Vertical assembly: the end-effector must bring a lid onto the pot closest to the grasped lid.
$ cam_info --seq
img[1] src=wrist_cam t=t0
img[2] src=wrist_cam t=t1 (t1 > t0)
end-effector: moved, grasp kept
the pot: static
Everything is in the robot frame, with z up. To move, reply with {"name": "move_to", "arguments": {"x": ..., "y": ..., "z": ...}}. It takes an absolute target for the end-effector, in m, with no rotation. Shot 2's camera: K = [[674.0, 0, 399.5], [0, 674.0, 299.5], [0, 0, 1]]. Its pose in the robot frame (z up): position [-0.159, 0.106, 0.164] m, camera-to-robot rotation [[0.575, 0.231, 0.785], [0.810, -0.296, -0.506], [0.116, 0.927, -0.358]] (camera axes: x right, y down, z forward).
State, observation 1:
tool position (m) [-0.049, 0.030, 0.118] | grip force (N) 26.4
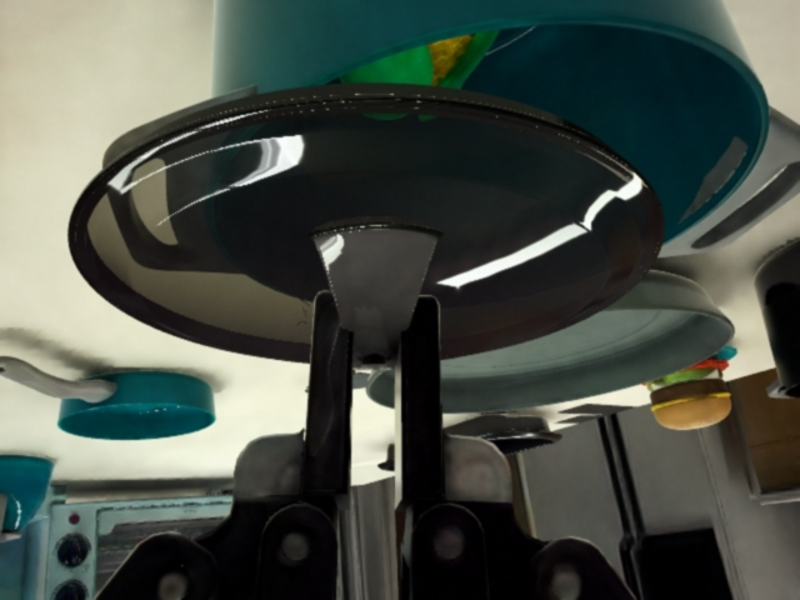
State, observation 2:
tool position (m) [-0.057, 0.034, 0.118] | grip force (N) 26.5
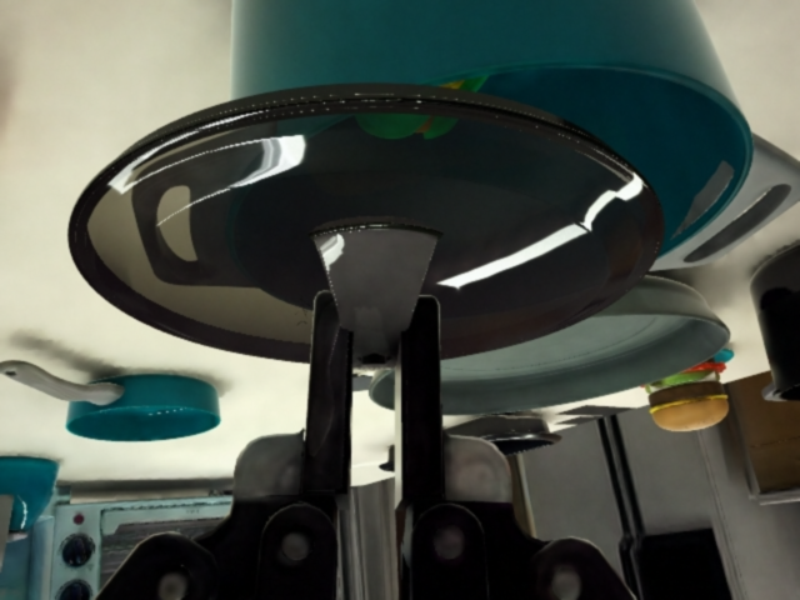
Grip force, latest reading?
26.5 N
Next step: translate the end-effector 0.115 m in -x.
{"name": "move_to", "arguments": {"x": -0.172, "y": 0.034, "z": 0.118}}
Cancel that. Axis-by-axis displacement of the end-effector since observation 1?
[-0.008, 0.004, 0.000]
